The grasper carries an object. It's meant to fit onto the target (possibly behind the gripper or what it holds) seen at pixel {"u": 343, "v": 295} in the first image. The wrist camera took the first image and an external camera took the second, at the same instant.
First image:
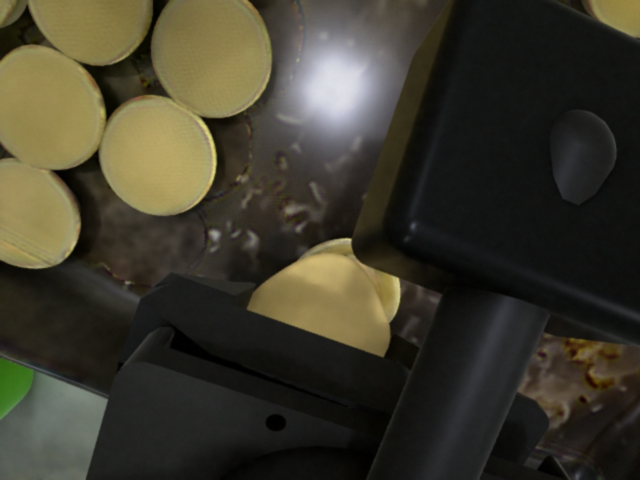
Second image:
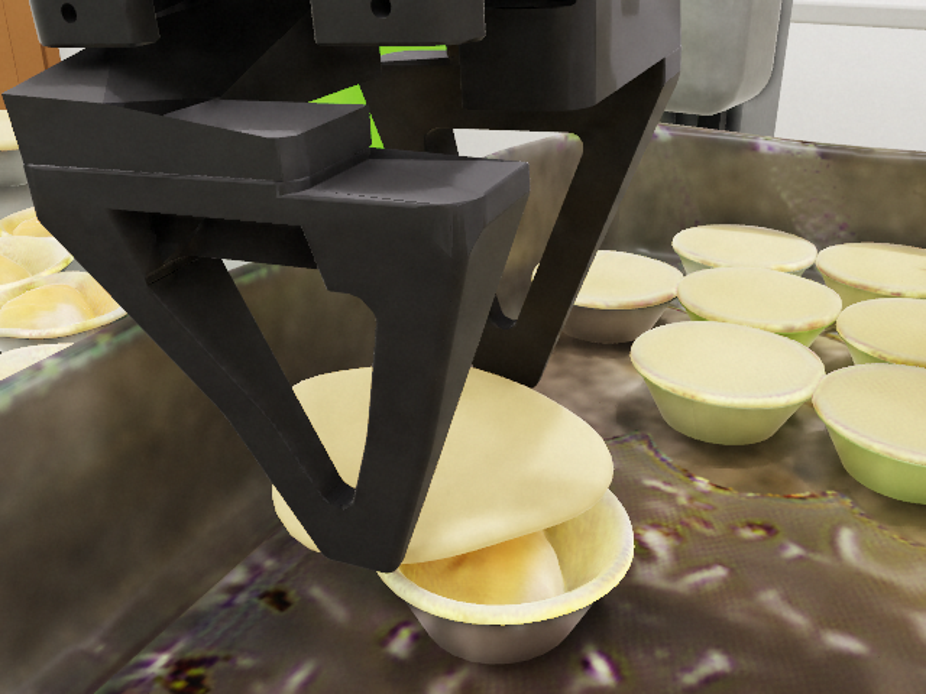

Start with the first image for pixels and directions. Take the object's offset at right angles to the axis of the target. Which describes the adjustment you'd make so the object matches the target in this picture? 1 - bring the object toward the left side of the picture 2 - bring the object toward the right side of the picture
2

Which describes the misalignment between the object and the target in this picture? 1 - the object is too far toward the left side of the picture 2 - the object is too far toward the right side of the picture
1

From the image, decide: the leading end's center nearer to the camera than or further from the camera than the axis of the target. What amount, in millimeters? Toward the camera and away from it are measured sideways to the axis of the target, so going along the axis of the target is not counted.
11.3 mm further

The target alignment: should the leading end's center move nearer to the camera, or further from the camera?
nearer

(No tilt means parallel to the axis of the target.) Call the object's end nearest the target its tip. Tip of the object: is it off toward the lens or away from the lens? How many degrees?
Toward the lens, 3.4°

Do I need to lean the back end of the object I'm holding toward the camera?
Yes.
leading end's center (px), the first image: (320, 322)
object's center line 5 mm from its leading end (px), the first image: (319, 327)
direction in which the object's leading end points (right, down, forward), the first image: [0.01, -0.29, 0.96]
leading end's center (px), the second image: (440, 467)
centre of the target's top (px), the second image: (496, 518)
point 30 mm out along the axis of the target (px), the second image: (498, 382)
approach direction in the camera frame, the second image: [0.00, 0.91, 0.42]
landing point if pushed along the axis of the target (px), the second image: (440, 486)
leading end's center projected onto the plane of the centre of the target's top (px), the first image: (320, 317)

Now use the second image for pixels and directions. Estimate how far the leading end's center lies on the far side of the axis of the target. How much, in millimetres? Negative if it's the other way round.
11.3
